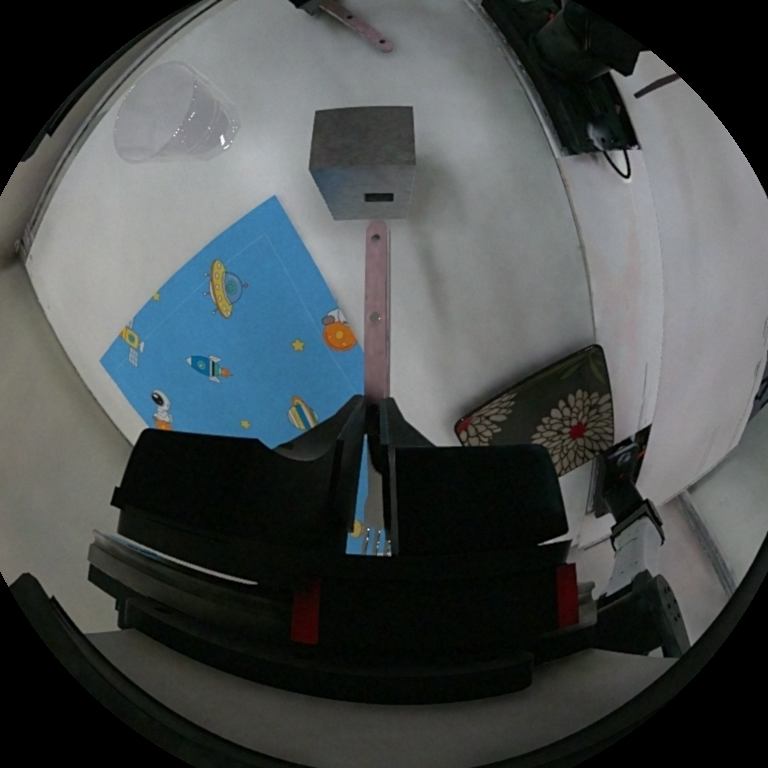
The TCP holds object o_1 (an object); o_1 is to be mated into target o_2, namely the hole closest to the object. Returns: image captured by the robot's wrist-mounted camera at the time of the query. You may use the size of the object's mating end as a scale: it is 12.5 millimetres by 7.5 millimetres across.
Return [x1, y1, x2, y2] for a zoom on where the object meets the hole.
[310, 190, 440, 320]
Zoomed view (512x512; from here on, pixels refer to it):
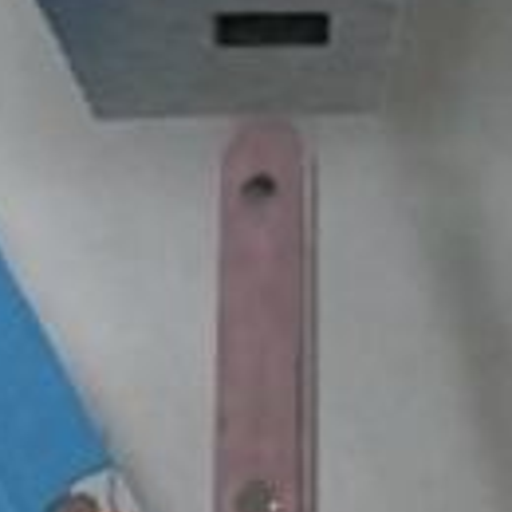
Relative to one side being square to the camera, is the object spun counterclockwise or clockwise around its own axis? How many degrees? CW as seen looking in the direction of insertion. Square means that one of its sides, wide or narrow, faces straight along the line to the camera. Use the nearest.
Counterclockwise, 25 degrees
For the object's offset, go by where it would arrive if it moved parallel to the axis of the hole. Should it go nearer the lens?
Yes
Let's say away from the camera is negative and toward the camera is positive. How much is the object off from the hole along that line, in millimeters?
-3.6 mm
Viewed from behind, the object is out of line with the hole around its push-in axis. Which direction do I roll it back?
Clockwise
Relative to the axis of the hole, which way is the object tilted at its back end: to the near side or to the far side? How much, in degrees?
Near side, 12 degrees
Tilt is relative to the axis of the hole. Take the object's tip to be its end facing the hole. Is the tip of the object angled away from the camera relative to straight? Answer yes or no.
yes
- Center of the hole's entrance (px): (270, 29)
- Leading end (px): (269, 134)
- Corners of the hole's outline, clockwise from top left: (207, 13), (330, 11), (329, 46), (214, 47)
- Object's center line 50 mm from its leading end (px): (267, 452)
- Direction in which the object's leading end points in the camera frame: [0.00, -1.00, 0.04]
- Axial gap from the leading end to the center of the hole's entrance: 15.9 mm
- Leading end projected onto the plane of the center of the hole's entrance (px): (270, 39)
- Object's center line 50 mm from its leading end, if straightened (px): (269, 467)
